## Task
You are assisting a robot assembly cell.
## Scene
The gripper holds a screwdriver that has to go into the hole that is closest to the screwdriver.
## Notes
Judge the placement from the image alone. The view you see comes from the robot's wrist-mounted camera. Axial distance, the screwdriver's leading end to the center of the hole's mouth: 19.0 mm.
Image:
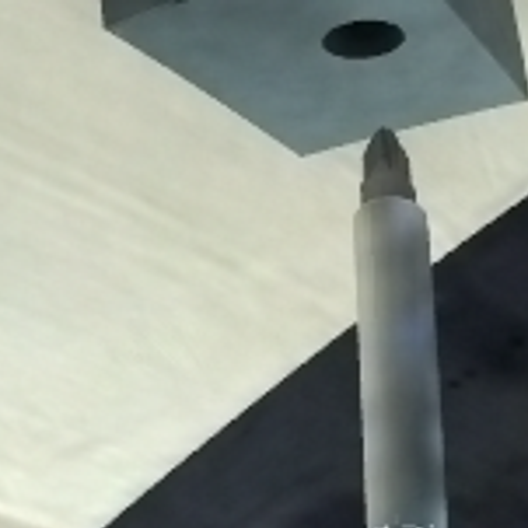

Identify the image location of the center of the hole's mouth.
[363, 39]
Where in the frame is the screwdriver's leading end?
[383, 132]
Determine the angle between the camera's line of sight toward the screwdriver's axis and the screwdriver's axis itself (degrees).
56
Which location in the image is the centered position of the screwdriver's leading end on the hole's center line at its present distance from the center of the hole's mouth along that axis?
[379, 148]
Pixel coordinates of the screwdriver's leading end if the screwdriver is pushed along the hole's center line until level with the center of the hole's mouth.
[367, 21]
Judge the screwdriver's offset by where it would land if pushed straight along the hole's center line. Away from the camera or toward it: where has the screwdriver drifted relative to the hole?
Toward it
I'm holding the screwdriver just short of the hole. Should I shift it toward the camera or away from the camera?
I should shift it away from the camera.
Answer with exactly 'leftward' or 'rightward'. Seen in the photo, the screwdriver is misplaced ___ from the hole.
rightward
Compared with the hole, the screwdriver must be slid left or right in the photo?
Left
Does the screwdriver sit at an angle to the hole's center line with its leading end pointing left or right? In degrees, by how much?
3° right
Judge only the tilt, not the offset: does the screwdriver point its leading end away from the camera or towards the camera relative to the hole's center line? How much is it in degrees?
8° away
